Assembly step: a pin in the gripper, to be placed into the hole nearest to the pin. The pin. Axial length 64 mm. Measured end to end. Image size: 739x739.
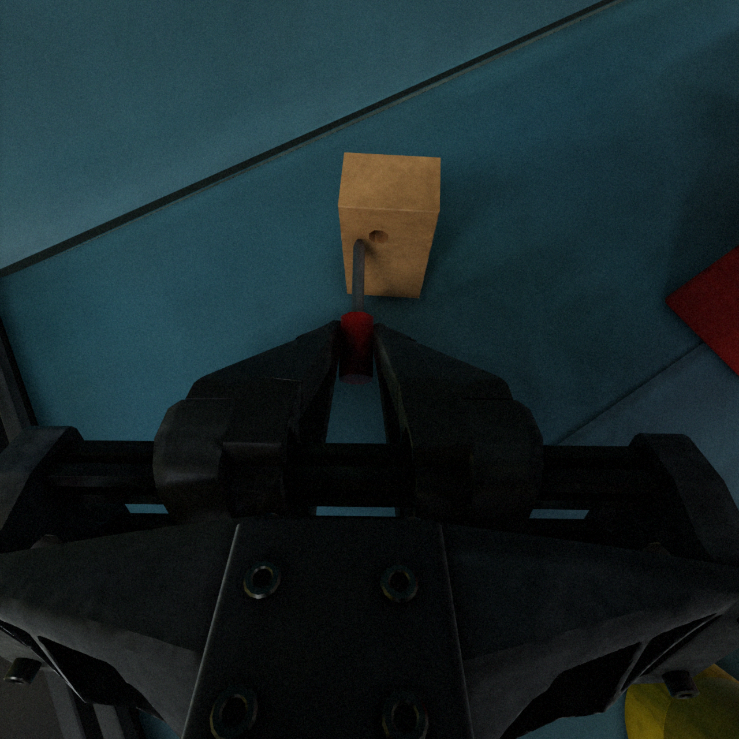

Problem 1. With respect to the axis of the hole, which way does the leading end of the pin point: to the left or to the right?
left
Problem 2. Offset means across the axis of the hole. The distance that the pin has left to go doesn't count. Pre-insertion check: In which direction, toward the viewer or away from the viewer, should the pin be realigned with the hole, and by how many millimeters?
Toward the viewer, 2.2 mm
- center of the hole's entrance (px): x=378, y=236
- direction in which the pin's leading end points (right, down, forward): [0.01, -0.94, 0.33]
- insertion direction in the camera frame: [0.07, -0.94, 0.33]
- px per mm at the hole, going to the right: 2.3
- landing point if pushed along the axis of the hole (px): x=359, y=238
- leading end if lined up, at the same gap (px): x=378, y=238
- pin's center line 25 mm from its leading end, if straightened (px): x=354, y=290
